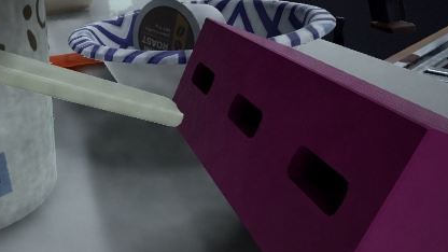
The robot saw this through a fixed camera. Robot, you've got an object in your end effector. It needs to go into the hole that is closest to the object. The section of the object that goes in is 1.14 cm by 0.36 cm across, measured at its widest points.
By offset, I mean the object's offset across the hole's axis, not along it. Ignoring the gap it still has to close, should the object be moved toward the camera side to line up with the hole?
No
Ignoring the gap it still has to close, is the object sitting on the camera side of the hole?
Yes
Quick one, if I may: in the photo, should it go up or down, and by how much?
Up, 4.1 mm
